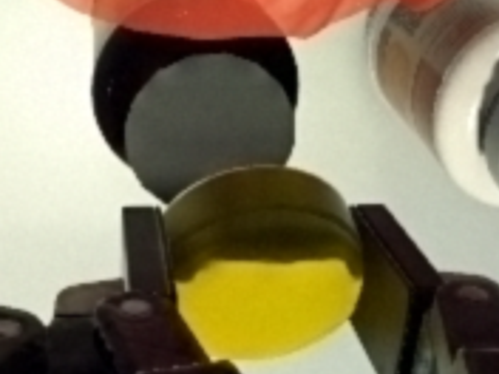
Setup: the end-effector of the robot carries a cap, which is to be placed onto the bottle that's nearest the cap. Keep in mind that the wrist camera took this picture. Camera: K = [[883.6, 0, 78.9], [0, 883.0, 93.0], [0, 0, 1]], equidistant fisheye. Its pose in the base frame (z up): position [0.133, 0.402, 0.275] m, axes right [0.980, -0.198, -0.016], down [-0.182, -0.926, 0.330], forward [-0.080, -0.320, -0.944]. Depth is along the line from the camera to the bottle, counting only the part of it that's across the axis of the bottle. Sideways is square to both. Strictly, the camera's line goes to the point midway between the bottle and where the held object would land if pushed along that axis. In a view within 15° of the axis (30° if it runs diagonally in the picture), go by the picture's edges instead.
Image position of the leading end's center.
[252, 241]
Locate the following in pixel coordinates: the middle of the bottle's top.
[210, 137]
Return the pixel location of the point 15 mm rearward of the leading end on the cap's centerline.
[263, 300]
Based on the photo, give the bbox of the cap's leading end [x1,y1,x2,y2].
[150, 165, 351, 306]
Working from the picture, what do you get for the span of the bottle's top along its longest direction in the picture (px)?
173 px
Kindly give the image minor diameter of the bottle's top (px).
158 px
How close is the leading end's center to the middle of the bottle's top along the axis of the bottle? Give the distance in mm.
19.3 mm
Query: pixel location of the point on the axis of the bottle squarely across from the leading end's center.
[223, 175]
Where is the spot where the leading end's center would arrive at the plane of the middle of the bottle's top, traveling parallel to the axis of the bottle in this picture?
[237, 198]
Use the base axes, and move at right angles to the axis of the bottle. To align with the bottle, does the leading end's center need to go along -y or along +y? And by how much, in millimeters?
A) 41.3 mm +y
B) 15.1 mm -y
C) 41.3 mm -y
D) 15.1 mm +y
D
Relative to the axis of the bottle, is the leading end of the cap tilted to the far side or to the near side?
Near side
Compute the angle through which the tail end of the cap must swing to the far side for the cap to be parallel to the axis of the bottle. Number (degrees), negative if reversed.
-17
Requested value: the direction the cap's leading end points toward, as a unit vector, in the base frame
[0.05, 0.30, -0.95]
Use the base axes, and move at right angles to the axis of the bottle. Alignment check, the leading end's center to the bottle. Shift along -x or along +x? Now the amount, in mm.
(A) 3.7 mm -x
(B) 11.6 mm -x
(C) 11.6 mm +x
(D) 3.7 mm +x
A
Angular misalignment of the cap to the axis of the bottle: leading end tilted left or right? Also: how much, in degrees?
Right, 5 degrees
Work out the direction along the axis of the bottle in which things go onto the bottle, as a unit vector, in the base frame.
[0.00, 0.00, -1.00]
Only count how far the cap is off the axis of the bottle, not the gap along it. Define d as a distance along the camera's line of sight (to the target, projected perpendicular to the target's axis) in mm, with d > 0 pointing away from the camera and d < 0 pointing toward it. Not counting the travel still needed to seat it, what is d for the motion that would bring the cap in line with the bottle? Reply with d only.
-15.5
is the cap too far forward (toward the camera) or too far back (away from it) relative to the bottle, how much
too far back, 15.5 mm
